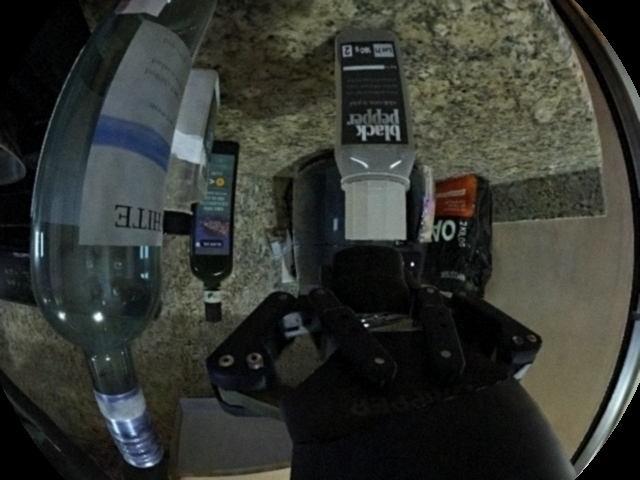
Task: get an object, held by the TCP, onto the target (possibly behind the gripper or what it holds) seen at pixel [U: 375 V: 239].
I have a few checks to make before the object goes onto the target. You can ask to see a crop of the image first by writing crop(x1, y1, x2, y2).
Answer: crop(300, 190, 460, 350)
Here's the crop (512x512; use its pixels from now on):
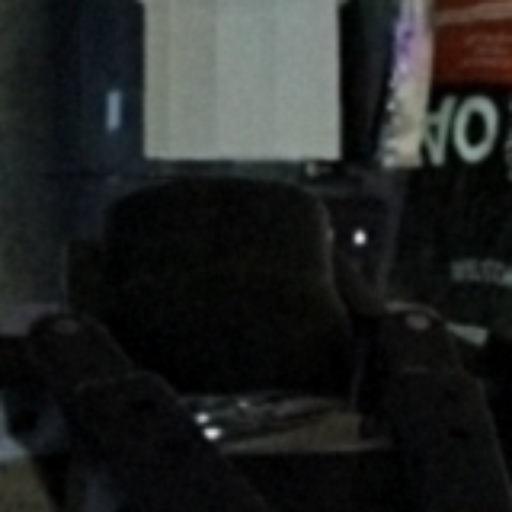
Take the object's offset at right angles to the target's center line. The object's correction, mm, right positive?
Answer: 5.4 mm
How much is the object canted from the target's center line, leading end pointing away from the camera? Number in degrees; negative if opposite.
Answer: +24
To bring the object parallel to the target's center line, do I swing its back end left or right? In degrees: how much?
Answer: 5° left
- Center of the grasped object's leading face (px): (213, 222)
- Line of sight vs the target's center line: 88°
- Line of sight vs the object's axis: 69°
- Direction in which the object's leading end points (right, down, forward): [0.02, -0.90, 0.44]
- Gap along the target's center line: 13.4 mm
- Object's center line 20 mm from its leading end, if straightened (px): (211, 319)
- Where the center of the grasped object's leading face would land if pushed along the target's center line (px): (215, 156)
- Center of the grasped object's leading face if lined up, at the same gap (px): (240, 221)
